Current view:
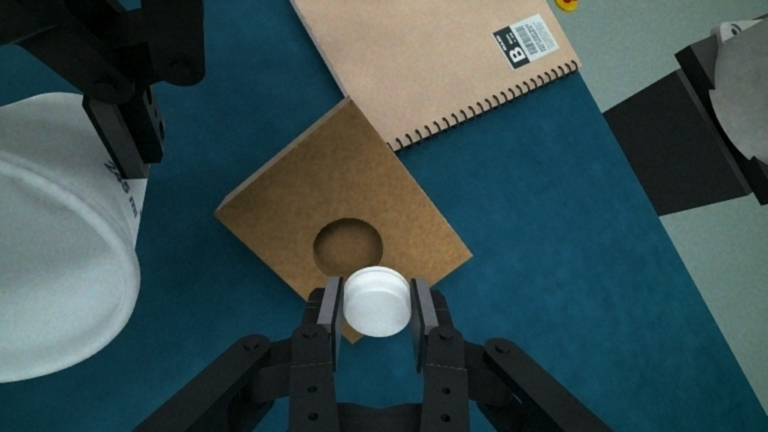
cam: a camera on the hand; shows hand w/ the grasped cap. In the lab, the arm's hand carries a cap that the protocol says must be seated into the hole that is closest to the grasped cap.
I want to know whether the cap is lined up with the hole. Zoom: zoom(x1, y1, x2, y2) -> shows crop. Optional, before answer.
zoom(260, 130, 490, 360)
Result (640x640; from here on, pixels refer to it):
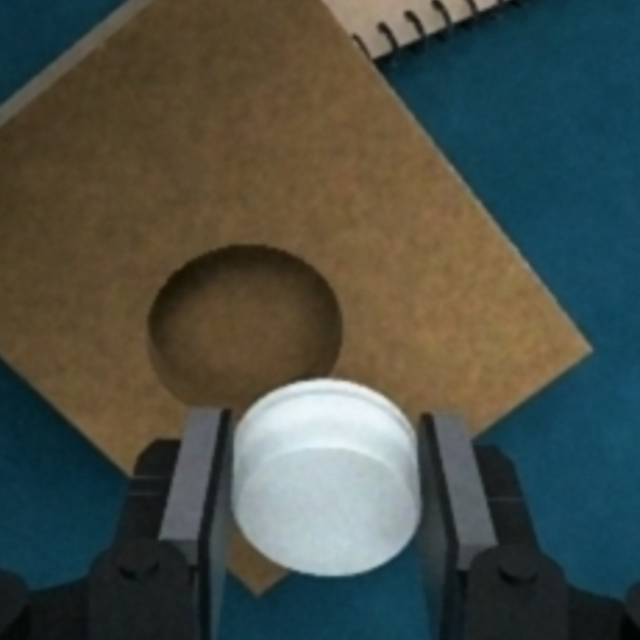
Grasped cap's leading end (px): [324, 449]
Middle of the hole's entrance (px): [245, 335]
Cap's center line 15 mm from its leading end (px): [324, 513]
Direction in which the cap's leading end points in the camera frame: [-0.01, -0.50, 0.87]
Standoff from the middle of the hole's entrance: 23 mm
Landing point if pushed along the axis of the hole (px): [309, 384]
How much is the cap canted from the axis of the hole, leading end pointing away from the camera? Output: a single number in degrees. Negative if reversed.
-8
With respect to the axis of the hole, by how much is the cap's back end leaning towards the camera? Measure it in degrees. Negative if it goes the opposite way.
-8
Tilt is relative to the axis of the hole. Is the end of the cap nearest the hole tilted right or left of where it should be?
right
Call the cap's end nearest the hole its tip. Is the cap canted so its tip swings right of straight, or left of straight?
Right
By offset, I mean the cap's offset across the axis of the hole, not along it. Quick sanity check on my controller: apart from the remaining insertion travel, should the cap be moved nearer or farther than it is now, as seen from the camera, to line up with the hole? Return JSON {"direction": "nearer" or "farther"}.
{"direction": "nearer"}
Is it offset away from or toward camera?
Away
